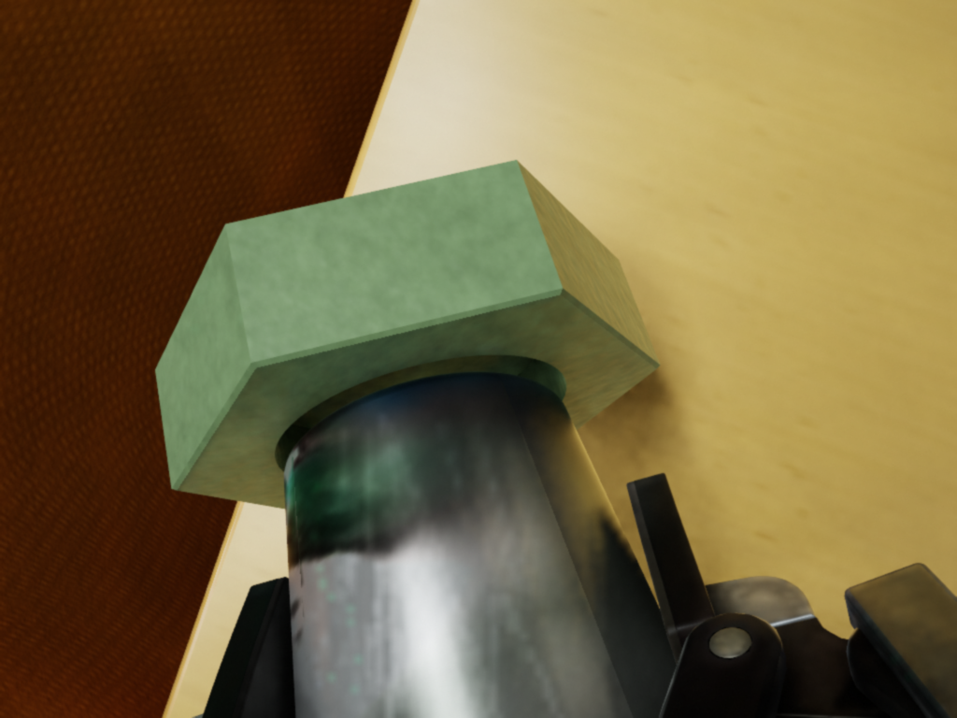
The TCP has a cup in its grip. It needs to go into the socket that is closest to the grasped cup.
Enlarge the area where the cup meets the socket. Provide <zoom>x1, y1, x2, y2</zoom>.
<zoom>210, 128, 800, 718</zoom>
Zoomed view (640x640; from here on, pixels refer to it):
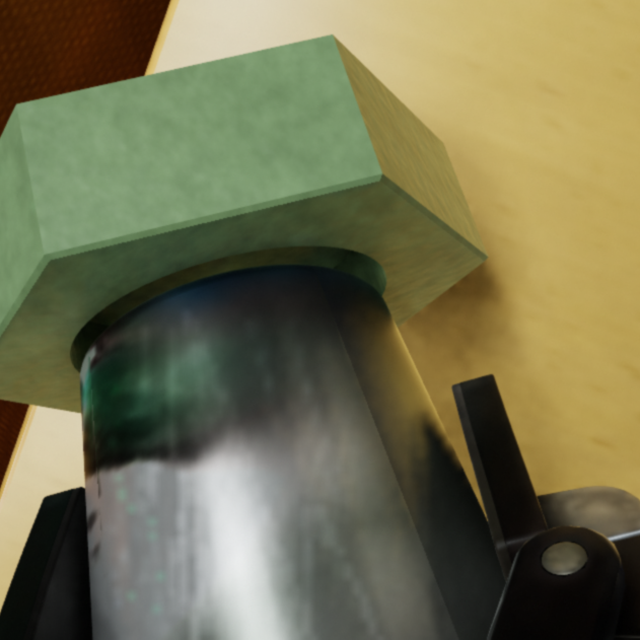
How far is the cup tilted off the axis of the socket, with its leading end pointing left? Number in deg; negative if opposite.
-1
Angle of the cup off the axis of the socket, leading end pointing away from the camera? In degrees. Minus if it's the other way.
5
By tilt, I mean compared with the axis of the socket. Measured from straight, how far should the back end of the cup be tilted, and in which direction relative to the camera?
5°, away from the camera
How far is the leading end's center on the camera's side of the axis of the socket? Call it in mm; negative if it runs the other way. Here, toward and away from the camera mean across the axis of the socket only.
0.3
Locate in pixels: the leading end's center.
(234, 340)
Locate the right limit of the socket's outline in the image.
(386, 283)
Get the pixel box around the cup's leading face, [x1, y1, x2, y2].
[80, 258, 380, 406]
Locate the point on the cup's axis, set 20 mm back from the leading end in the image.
(261, 448)
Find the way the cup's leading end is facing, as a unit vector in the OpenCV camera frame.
[-0.25, -0.84, 0.49]
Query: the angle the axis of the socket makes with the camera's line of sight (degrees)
69
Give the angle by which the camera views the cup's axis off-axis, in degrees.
65
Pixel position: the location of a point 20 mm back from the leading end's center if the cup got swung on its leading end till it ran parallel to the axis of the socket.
(263, 450)
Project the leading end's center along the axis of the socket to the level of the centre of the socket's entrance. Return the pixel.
(230, 325)
